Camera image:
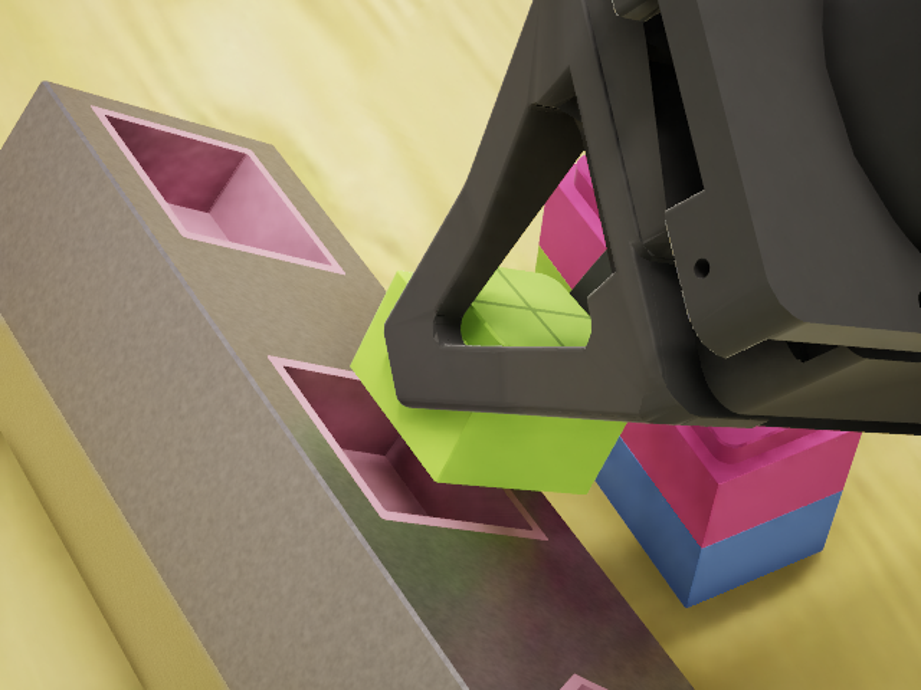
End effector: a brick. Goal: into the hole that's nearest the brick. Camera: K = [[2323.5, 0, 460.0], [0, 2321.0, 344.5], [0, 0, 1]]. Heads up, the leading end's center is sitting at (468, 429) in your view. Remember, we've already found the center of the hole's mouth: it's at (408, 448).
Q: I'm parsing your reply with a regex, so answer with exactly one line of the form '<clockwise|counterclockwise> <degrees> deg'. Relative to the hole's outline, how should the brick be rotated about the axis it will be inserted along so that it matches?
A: counterclockwise 5 deg

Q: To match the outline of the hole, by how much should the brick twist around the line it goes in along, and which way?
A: Anticlockwise, 5°.

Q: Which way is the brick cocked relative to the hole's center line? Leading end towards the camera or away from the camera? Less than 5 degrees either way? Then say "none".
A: none

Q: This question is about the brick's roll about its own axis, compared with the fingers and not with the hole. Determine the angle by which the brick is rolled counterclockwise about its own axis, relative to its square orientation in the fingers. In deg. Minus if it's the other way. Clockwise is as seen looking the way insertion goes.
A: -5

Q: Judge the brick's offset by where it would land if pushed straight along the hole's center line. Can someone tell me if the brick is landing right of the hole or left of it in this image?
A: It's landing right of it.

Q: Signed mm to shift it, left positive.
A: 6.1 mm

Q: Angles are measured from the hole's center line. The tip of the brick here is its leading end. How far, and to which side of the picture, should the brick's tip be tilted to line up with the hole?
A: 7° to the left

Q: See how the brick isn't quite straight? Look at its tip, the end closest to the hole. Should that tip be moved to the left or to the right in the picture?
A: Left

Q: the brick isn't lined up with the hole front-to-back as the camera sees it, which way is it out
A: back, away from the camera
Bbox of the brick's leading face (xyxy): [348, 364, 587, 495]
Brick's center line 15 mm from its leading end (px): (506, 356)
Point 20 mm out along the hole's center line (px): (475, 355)
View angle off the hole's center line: 66 degrees
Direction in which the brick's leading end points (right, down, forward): [-0.42, 0.81, 0.40]
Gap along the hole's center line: 6.0 mm
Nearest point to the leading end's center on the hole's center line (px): (428, 420)
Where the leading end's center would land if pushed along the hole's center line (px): (448, 457)
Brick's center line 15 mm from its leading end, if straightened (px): (518, 361)
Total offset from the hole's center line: 9.1 mm
